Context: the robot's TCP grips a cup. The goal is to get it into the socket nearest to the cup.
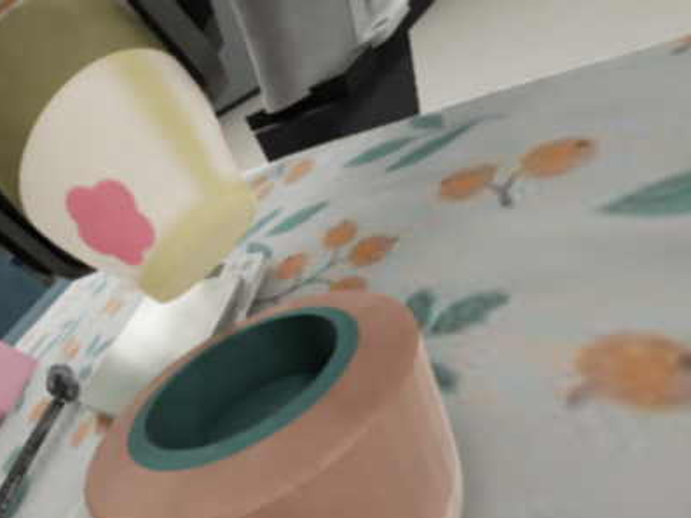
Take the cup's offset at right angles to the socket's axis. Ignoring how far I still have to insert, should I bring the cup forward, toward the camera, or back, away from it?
I should bring it forward.
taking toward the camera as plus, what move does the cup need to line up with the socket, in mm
+11 mm
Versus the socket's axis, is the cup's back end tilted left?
yes
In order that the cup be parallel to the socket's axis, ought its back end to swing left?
no
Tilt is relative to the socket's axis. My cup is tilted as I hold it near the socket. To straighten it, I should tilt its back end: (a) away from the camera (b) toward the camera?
b
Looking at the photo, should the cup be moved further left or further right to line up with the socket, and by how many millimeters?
Further left, 9 mm
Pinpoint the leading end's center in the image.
(209, 256)
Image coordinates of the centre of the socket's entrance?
(236, 367)
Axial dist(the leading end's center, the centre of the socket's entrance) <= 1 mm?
no
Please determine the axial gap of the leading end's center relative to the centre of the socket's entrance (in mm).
30
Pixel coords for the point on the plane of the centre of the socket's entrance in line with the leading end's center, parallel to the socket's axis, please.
(255, 341)
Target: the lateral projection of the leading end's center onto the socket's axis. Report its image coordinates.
(181, 273)
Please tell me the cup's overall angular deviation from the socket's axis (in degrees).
20
